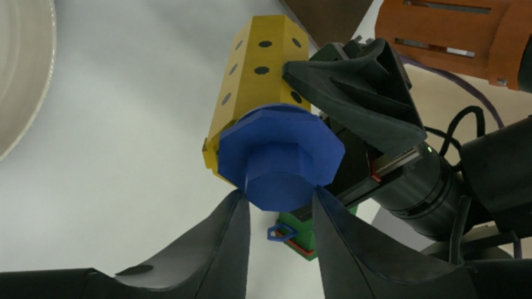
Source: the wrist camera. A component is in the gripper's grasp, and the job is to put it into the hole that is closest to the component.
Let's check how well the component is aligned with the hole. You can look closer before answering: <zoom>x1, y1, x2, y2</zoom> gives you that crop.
<zoom>190, 0, 470, 280</zoom>
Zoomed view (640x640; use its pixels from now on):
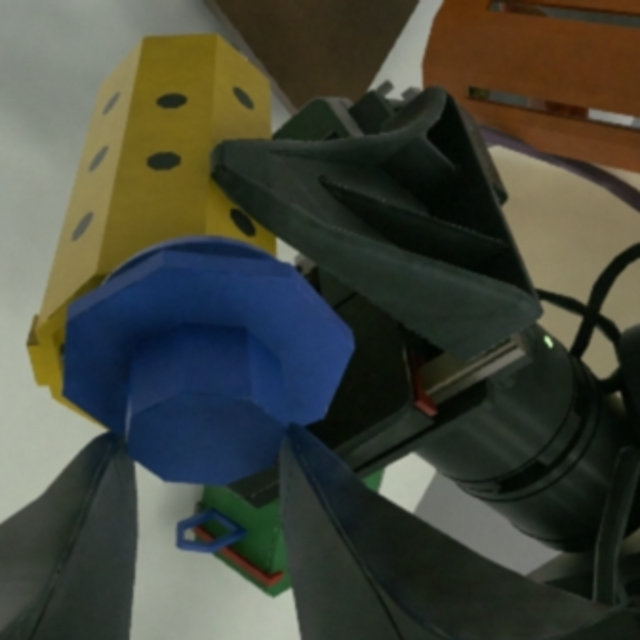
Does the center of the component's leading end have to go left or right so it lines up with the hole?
left
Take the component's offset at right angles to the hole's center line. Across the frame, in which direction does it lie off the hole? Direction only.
right
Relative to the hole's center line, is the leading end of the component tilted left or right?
left
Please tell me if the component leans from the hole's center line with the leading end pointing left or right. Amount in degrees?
left, 4 degrees
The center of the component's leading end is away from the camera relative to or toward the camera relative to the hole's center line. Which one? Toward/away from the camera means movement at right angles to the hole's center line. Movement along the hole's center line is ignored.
toward
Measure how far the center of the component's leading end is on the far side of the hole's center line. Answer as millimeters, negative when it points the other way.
-18
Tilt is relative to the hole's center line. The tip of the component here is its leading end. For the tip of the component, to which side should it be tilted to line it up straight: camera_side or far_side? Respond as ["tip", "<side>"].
["tip", "far_side"]
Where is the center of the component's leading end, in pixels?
(201, 308)
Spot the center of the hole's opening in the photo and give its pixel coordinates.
(159, 365)
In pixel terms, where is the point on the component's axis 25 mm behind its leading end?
(204, 422)
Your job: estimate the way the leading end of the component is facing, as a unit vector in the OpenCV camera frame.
[0.00, -0.75, 0.67]
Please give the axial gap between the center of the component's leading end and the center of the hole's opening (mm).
3 mm
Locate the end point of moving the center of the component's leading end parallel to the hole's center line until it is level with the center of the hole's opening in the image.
(202, 297)
